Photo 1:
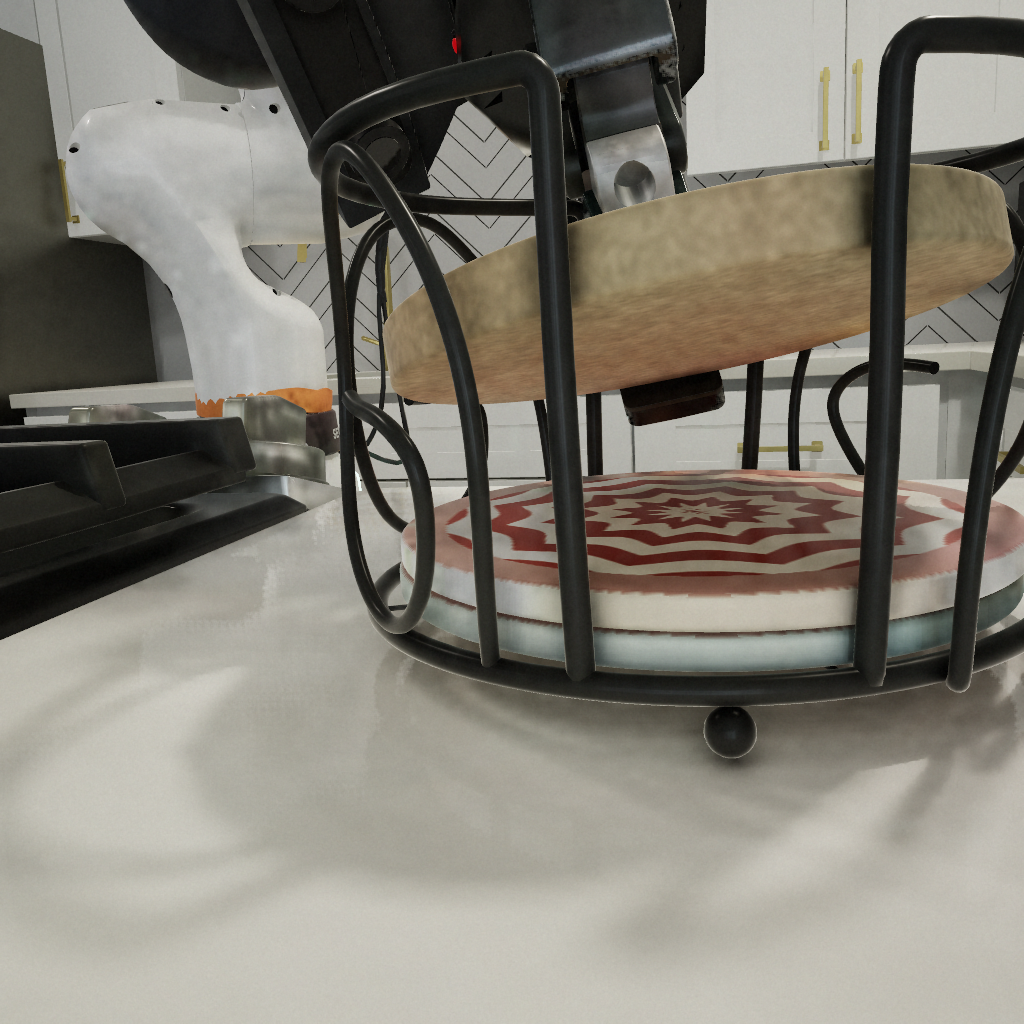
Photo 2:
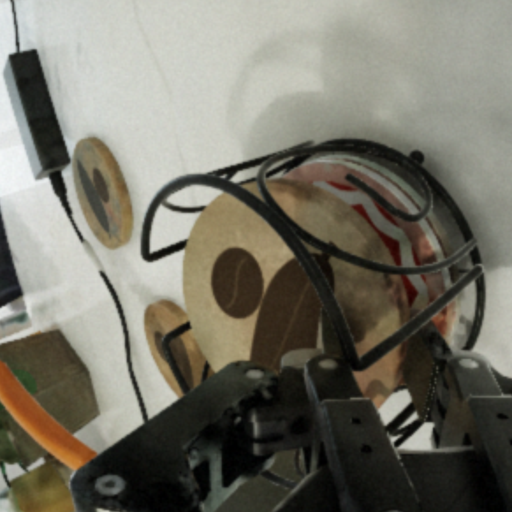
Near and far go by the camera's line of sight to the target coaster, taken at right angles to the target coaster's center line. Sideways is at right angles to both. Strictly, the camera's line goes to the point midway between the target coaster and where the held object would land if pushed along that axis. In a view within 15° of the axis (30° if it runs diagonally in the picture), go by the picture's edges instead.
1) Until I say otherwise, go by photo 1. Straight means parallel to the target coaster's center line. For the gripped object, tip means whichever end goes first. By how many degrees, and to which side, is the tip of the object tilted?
9° to the right
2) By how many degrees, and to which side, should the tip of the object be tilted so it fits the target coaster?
9° to the left
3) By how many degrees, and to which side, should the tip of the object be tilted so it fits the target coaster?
9° to the left
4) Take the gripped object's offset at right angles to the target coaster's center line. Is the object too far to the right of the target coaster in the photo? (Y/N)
N
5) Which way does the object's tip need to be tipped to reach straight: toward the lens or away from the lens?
Away from the lens, by 9°.
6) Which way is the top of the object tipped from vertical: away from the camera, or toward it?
away
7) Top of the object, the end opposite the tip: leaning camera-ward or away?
Away
